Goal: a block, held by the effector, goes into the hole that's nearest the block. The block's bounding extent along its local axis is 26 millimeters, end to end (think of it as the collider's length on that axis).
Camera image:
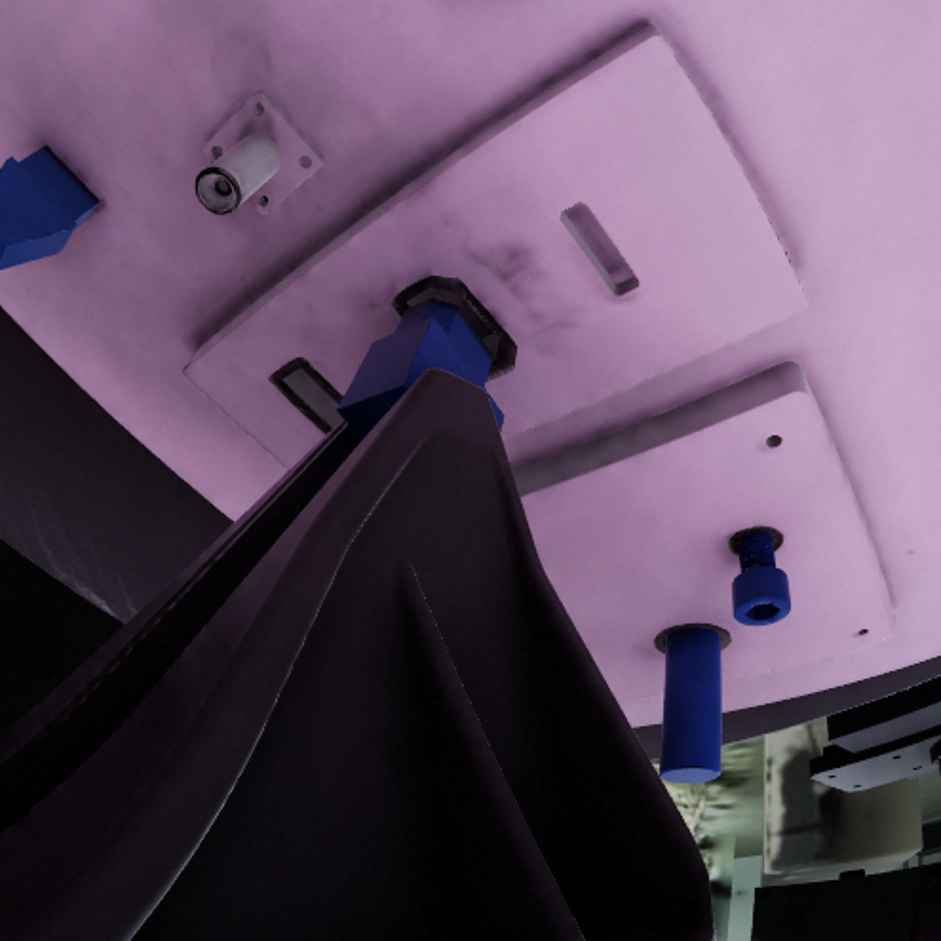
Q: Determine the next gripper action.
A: It's lined up and straight, so guide it straight in.

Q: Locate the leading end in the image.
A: [454, 340]

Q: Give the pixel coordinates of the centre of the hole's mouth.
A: [457, 328]

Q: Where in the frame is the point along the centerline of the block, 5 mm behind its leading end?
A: [448, 357]

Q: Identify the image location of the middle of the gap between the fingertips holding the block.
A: [415, 399]

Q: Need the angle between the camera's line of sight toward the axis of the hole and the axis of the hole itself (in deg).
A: 38°

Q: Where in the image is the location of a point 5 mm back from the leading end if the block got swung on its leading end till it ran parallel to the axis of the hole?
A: [448, 358]

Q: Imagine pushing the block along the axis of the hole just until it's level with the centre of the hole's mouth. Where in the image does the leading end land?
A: [458, 330]
